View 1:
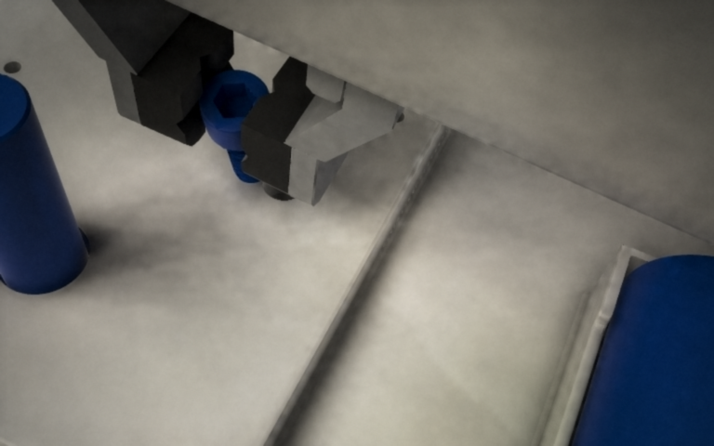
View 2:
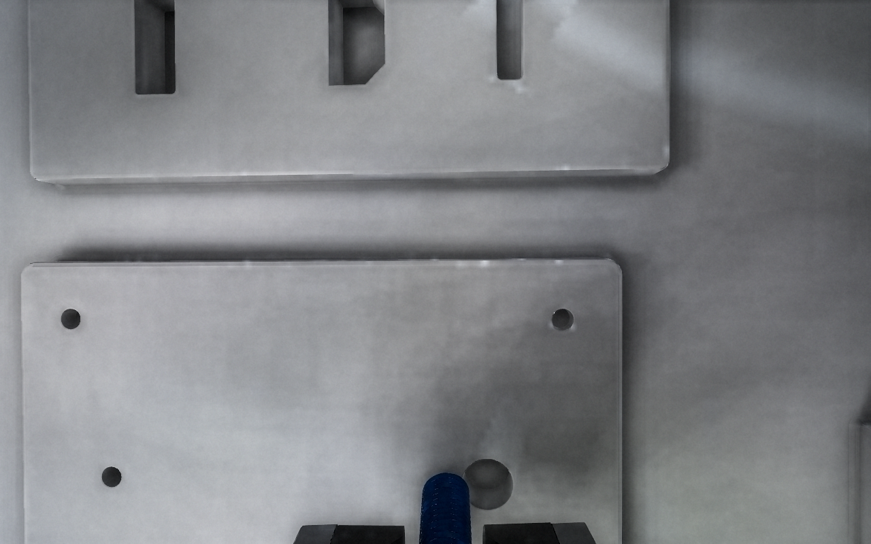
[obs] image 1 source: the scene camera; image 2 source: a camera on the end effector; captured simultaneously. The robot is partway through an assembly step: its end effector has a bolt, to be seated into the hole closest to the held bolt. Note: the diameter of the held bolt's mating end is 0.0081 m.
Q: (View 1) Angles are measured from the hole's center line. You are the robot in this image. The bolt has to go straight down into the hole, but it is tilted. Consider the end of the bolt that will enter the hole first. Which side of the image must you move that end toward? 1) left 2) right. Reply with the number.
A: 1
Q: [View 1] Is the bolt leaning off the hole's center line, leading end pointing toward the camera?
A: No
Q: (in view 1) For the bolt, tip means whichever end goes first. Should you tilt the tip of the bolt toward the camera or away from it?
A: toward
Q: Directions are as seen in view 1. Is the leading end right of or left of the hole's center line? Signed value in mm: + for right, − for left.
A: -6.5
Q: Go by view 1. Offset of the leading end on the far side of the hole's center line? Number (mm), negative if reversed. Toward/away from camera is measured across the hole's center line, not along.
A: +3.2
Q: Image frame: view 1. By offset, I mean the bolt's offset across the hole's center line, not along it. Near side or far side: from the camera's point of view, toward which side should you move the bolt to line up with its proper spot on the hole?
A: Near side
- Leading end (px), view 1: [252, 165]
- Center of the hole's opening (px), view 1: [284, 182]
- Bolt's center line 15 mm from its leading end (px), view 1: [243, 133]
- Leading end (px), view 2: [445, 490]
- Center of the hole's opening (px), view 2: [487, 484]
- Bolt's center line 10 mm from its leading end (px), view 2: [445, 530]
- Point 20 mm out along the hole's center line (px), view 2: [489, 537]
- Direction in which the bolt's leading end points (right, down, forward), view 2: [0.02, -0.28, 0.96]
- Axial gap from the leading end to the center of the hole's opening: 2.0 mm
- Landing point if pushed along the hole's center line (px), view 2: [446, 486]
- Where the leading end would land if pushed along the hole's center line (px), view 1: [252, 171]
